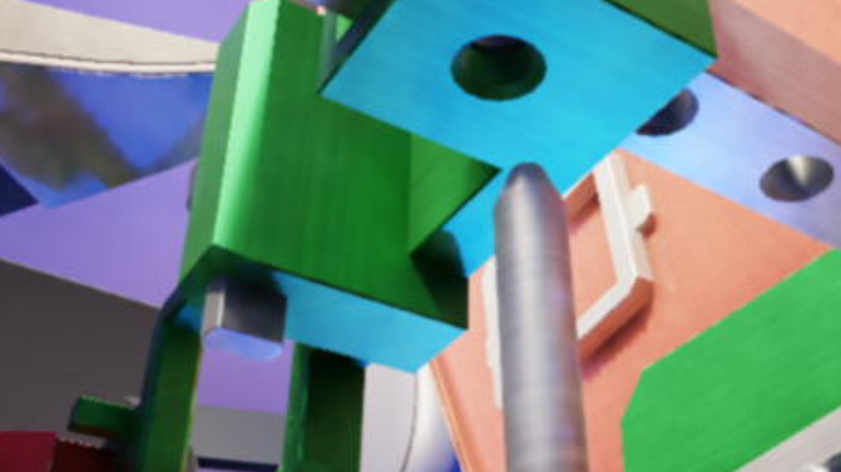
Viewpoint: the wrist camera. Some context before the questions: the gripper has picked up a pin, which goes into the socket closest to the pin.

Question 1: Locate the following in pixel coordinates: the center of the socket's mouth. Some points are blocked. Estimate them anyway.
[498, 67]
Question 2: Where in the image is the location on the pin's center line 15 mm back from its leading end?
[538, 332]
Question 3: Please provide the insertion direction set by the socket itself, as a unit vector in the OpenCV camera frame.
[-0.07, -0.80, 0.59]
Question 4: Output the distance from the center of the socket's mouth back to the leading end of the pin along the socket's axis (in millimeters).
12 mm
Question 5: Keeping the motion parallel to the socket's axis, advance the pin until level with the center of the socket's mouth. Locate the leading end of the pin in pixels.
[521, 61]
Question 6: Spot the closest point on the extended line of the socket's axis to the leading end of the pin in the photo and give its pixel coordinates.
[501, 174]
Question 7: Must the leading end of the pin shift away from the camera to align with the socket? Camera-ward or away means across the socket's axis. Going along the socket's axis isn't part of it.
Yes
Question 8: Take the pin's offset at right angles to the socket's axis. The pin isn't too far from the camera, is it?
No, it isn't.
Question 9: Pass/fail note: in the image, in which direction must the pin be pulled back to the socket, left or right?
Left
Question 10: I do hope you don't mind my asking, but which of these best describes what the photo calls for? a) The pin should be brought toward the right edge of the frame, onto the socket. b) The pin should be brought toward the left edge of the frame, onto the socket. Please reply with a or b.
b
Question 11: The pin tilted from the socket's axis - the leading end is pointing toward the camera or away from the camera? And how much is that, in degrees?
Toward, 5°
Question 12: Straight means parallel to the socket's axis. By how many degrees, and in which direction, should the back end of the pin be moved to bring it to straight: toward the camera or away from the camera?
5°, toward the camera
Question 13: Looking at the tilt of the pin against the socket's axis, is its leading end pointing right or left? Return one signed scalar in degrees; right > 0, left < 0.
-1
